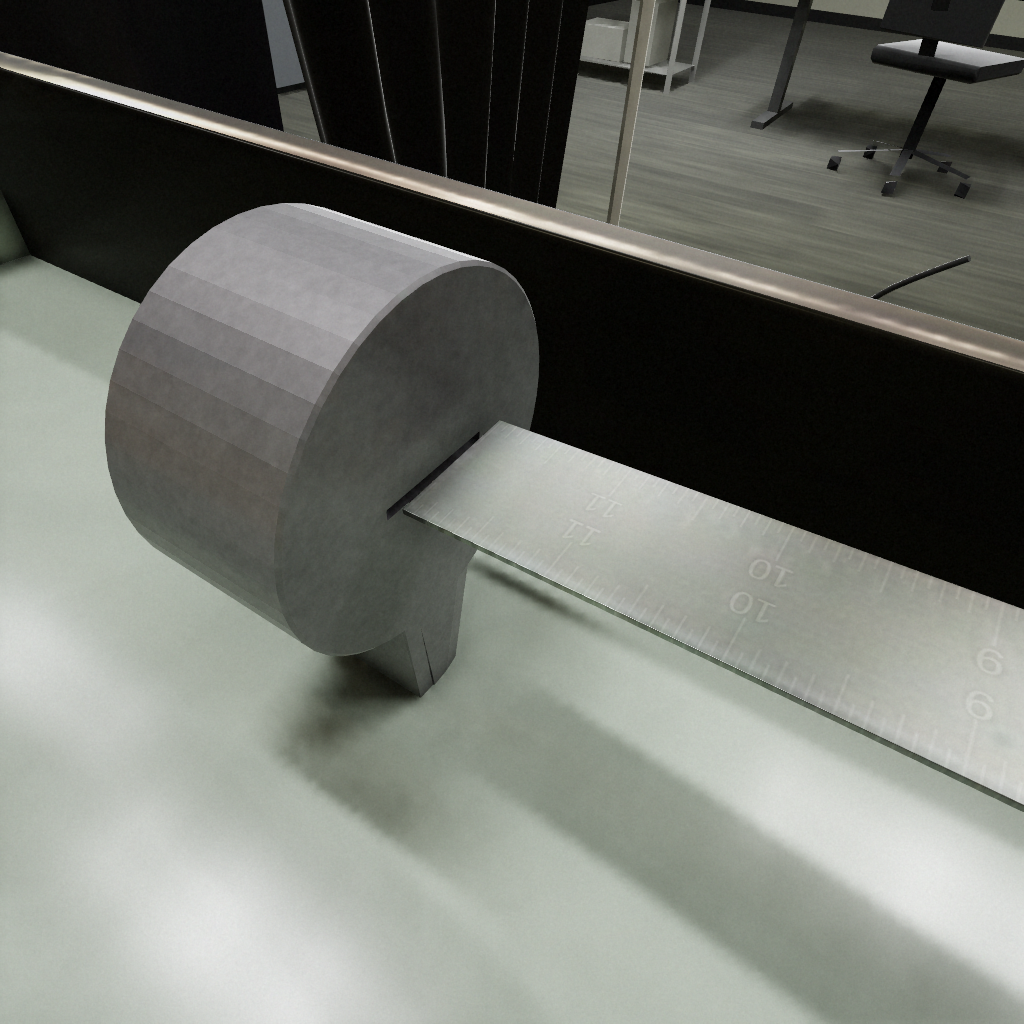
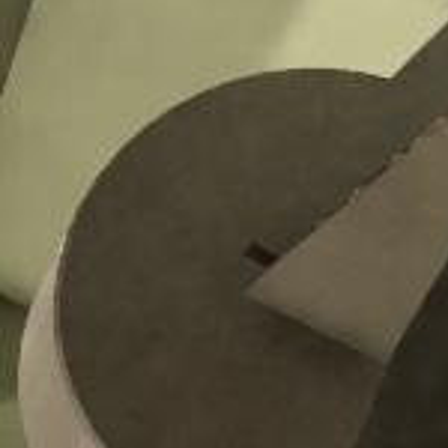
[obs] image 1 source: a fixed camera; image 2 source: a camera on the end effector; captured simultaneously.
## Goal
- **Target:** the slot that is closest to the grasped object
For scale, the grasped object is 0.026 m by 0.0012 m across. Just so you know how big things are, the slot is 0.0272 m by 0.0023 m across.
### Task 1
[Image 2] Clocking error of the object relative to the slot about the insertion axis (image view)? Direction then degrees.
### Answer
CCW 6 deg

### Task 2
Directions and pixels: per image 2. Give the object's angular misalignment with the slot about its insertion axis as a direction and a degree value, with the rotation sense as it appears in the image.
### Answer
anticlockwise 6 deg

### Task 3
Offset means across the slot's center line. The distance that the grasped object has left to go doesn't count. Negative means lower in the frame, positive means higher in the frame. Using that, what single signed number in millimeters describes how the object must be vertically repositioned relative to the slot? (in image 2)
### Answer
+6.6 mm

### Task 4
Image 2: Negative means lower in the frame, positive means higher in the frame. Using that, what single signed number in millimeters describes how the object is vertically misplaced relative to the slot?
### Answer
-6.6 mm

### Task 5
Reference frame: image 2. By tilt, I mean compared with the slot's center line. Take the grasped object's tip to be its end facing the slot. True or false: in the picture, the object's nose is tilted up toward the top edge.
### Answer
True

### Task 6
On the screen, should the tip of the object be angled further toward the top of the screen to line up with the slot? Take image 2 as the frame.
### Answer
No

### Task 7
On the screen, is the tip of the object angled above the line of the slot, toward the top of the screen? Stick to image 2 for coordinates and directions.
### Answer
Yes
